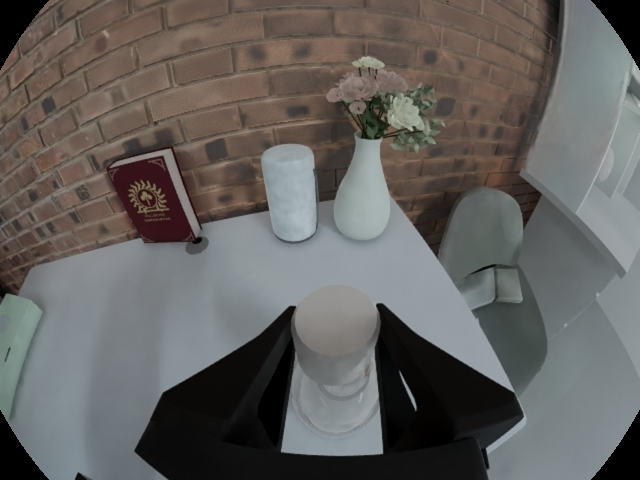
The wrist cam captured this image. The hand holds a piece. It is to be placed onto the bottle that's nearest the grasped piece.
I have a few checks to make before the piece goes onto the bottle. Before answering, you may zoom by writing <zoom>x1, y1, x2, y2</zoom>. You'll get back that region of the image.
<zoom>280, 300, 400, 420</zoom>
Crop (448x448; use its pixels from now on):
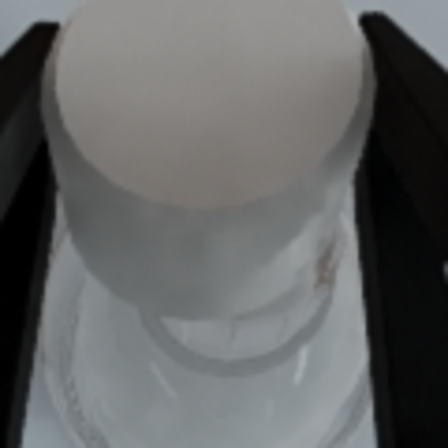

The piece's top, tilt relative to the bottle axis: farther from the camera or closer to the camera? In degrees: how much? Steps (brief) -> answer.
If it were straight, the piece would be seen about 21° from end-on
It's seen about 26° from end-on
Its top leans 26 - 21 = 5° farther from the camera, so its bottom points closer to the camera
Answer: Farther, 5 degrees

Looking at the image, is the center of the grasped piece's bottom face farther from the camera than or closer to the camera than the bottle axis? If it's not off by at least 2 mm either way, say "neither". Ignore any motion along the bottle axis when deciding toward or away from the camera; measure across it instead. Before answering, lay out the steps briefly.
Bottom at (203, 185), bottle at (245, 233)
Gap along the axis ≈ 29.8 mm
Pushed straight on, it lands at (198, 250)
Its miss has a component of 23.4 px closer to the camera
Scale that way ≈ 5.84 px/mm
Offset = 23.4 / 5.84 = 4.0 mm
Answer: Closer
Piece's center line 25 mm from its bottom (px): (208, 86)
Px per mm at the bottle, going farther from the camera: 5.8
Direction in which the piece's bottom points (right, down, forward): [0.03, 0.77, 0.63]
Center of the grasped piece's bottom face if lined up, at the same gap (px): (260, 164)
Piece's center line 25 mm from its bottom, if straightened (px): (210, 103)
